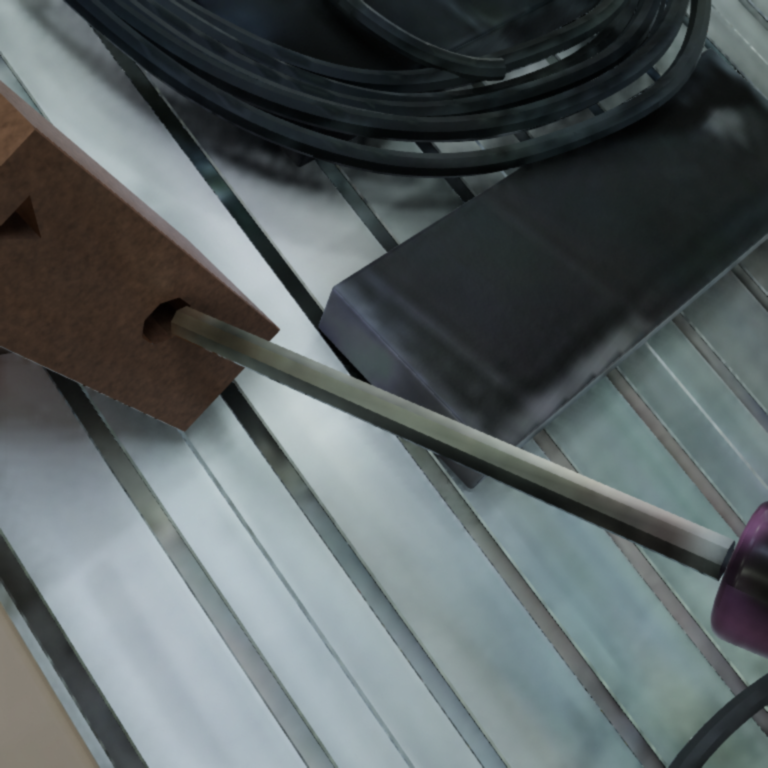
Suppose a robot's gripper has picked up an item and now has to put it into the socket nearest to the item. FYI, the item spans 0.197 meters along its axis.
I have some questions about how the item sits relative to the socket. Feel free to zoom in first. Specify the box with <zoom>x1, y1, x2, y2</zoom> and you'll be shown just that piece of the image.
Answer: <zoom>80, 230, 310, 460</zoom>
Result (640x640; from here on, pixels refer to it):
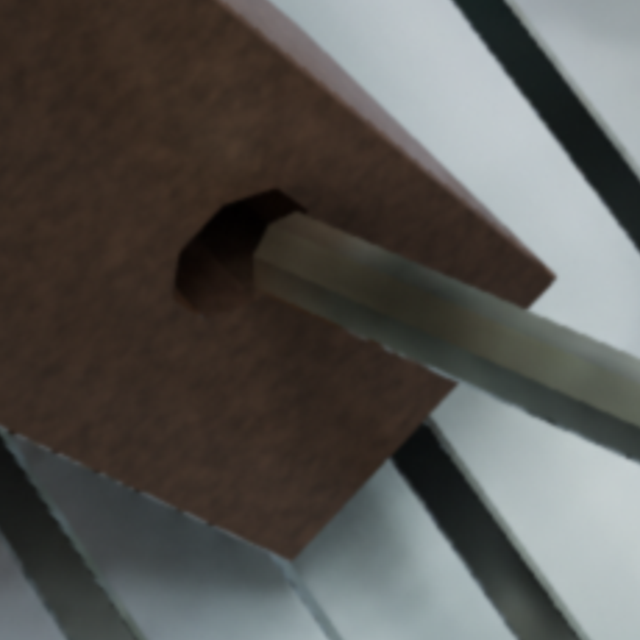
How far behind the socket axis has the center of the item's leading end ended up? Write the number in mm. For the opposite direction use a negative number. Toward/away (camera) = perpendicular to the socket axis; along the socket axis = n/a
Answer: -2
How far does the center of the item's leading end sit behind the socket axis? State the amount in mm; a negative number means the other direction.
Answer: -2
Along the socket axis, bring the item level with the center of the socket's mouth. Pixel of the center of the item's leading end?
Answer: [253, 223]
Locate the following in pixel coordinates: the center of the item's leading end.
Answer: [285, 255]
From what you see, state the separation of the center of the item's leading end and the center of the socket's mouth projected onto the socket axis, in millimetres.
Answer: 4 mm
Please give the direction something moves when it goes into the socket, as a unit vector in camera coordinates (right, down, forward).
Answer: [-0.67, -0.63, 0.40]
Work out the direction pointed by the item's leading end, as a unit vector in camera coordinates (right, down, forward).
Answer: [-0.81, -0.34, 0.48]
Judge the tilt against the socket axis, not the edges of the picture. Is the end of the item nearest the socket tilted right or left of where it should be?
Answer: left
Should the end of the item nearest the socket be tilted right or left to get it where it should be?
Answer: right
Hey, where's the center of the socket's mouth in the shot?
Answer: [240, 254]
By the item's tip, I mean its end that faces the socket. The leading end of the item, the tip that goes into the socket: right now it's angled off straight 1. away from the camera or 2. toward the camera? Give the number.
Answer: 1
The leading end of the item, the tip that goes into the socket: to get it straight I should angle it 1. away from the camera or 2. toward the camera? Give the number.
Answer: 2
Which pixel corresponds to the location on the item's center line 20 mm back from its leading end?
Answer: [518, 358]
